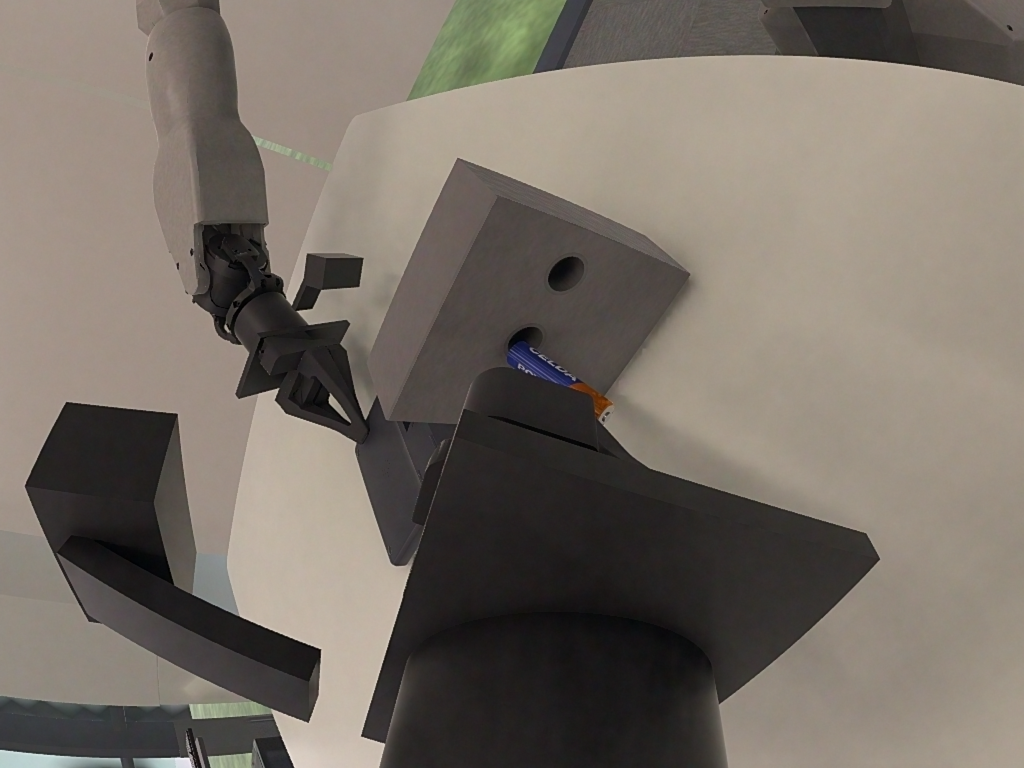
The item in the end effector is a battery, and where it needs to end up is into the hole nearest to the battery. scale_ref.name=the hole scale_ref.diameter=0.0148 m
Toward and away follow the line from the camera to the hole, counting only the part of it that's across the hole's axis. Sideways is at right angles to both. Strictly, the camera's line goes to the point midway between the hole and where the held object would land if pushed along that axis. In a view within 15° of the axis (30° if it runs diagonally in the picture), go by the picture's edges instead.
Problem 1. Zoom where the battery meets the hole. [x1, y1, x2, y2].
[440, 310, 580, 450]
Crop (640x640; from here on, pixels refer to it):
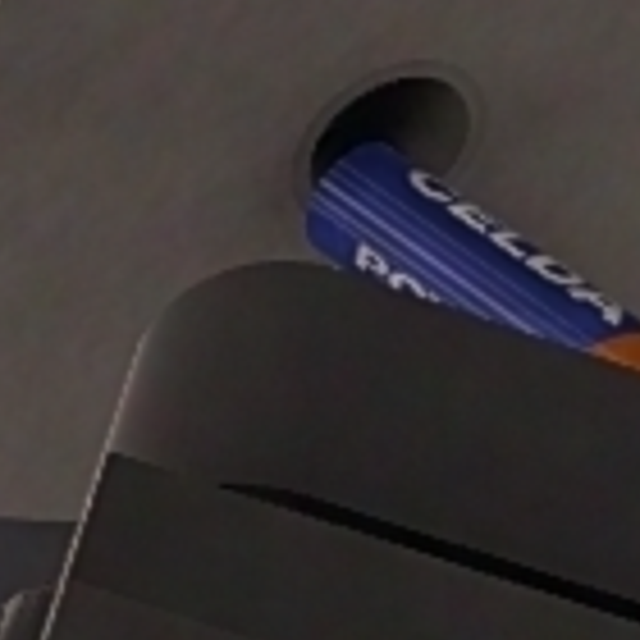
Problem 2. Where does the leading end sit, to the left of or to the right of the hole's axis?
Left
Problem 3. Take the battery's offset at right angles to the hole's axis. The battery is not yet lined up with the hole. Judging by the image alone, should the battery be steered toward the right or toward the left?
Toward the right
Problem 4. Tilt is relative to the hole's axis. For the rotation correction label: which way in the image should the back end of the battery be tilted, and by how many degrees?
Left, 18°
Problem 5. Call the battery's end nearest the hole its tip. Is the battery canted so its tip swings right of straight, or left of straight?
Left
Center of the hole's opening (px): (390, 147)
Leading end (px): (345, 192)
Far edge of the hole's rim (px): (421, 196)
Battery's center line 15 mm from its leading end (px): (477, 286)
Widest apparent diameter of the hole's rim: 177 px
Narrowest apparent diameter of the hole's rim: 118 px
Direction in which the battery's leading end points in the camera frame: [-0.69, -0.52, 0.51]
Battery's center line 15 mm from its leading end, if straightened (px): (425, 313)
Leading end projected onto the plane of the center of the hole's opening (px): (329, 169)
